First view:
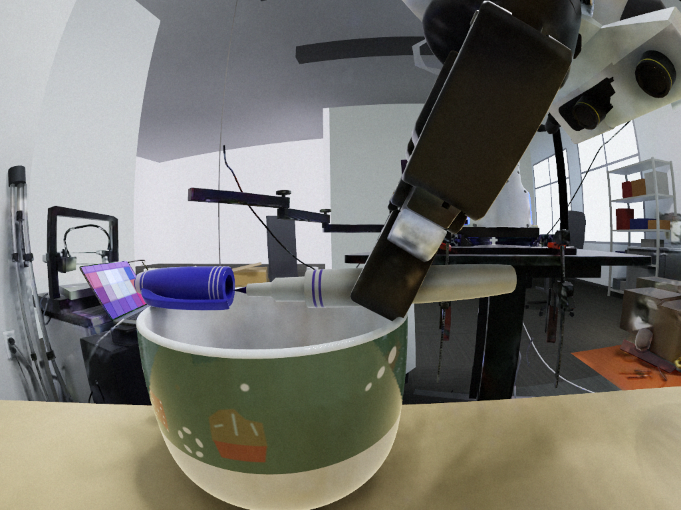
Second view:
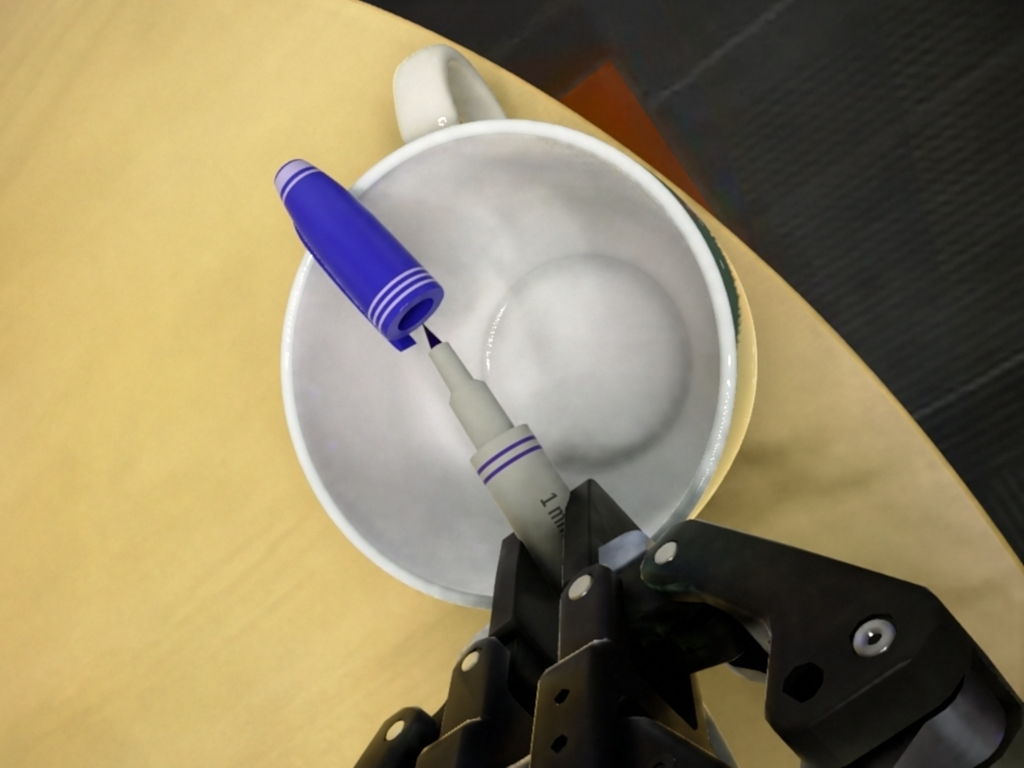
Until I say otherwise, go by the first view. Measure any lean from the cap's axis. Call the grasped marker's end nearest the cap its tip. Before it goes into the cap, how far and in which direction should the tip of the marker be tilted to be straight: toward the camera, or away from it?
8.5° toward the camera

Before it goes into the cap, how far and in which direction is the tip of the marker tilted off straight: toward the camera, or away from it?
8.5° away from the camera

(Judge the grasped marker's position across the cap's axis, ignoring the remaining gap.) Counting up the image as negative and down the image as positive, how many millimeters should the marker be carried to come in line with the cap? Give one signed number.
-1 mm

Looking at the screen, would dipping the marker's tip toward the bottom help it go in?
No

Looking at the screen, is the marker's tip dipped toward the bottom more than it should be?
Yes
